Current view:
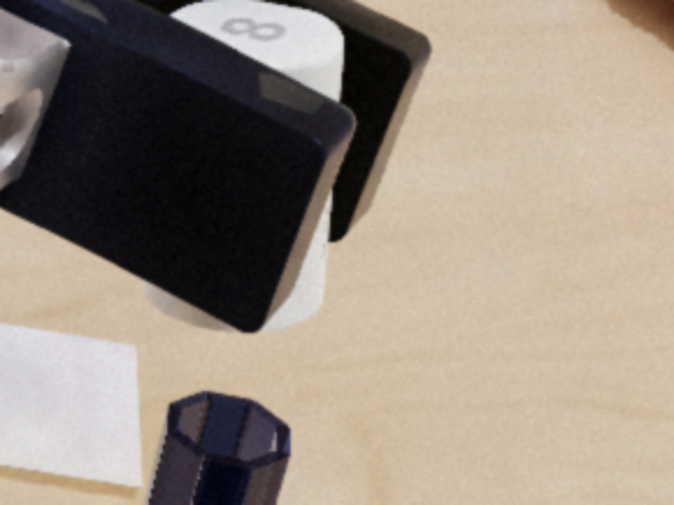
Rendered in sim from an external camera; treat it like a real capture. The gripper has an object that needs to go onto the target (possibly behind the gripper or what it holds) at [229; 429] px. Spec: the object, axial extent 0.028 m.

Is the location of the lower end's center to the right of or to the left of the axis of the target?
left
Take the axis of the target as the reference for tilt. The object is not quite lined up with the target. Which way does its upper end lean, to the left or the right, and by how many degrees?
To the left, 9°
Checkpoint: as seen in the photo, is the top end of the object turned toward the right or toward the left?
left
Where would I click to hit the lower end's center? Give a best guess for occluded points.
(232, 292)
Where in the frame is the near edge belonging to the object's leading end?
(220, 333)
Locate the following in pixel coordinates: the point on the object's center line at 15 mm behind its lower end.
(243, 152)
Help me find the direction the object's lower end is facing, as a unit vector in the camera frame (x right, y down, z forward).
[-0.04, 0.85, 0.52]
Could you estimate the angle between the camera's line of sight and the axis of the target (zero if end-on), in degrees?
57
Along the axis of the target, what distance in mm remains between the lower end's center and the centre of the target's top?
15.3 mm
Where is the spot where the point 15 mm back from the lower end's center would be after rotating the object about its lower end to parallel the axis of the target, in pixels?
(267, 160)
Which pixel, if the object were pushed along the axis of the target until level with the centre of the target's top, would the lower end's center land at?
(199, 418)
